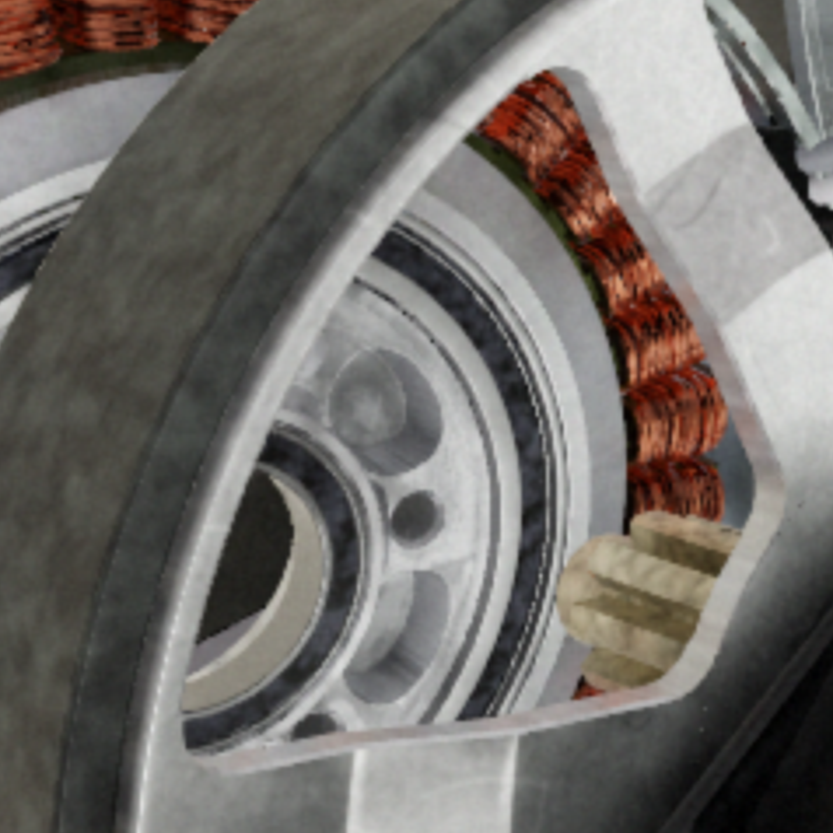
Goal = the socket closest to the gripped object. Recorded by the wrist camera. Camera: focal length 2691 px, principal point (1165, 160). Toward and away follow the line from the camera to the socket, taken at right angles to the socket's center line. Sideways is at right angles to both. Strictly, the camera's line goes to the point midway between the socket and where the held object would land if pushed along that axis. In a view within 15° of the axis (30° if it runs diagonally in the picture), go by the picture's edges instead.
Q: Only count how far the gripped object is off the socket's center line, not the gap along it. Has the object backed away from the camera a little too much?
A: Yes
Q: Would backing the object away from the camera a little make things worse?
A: Yes
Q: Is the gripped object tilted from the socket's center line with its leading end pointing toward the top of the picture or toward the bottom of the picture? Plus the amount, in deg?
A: Down, 7°
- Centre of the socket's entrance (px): (201, 589)
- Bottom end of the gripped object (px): (602, 588)
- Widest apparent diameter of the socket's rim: 273 px
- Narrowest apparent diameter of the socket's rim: 220 px
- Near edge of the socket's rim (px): (104, 526)
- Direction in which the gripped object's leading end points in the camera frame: [-0.73, -0.10, 0.67]
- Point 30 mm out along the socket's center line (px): (448, 782)
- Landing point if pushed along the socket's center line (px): (403, 464)
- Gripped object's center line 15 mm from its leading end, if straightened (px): (755, 684)
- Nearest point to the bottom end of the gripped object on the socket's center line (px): (387, 734)
